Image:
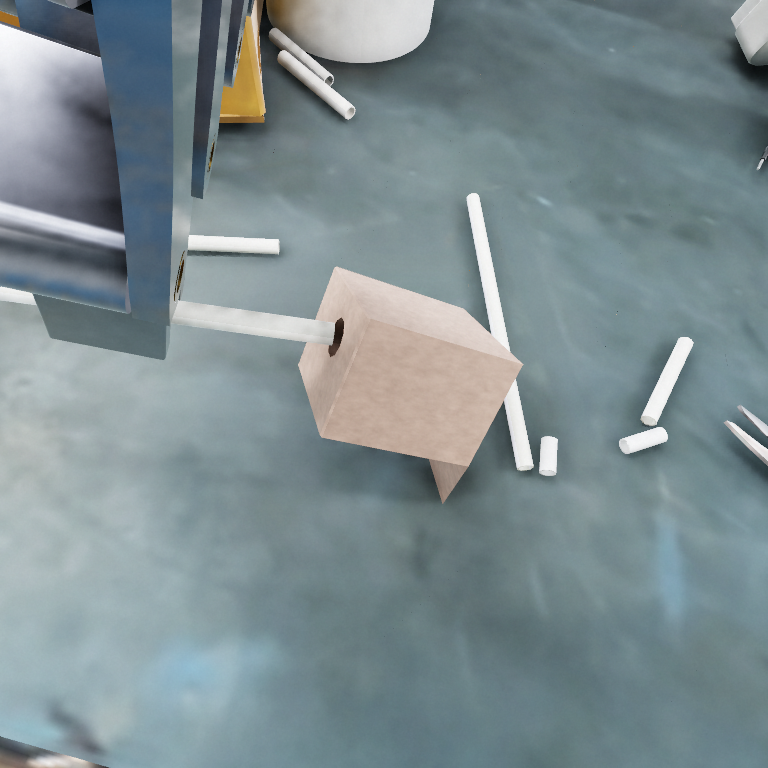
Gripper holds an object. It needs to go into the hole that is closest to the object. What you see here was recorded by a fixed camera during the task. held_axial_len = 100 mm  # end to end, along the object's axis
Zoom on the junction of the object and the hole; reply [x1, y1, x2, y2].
[230, 260, 380, 410]
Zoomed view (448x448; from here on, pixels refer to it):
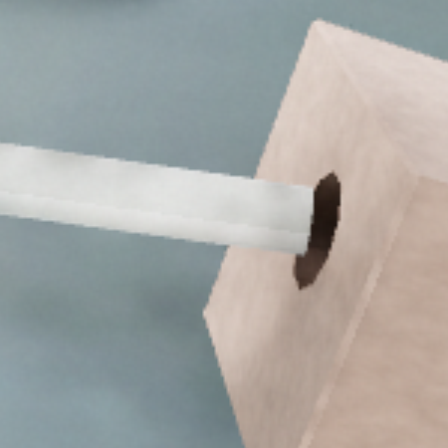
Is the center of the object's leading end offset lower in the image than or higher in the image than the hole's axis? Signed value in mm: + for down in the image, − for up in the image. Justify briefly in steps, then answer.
Leading end at (308, 221), hole at (316, 230)
Gap along the axis ≈ 0.8 mm
Pushed straight in, it lands at (318, 224)
Its miss has a component of 6.8 px up in the image
Scale that way ≈ 12.72 px/mm
Offset = 6.8 / 12.72 = 0.5 mm
Answer: -0.5
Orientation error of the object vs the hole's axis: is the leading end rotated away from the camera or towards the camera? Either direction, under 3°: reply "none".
towards
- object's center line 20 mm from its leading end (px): (49, 185)
